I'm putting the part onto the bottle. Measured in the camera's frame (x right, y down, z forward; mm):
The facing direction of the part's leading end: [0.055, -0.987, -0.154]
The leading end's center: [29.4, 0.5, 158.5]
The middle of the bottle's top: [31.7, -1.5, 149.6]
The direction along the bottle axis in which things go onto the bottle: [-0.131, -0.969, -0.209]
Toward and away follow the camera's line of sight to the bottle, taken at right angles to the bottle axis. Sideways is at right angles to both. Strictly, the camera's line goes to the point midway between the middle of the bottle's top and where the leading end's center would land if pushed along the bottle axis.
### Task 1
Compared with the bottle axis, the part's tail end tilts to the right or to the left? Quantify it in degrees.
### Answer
Left, 10°
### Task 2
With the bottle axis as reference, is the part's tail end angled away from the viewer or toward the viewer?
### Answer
Toward
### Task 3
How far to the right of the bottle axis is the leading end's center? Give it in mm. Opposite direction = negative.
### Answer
-4.2
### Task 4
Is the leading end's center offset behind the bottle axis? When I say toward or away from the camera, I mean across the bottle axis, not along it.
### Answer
Yes
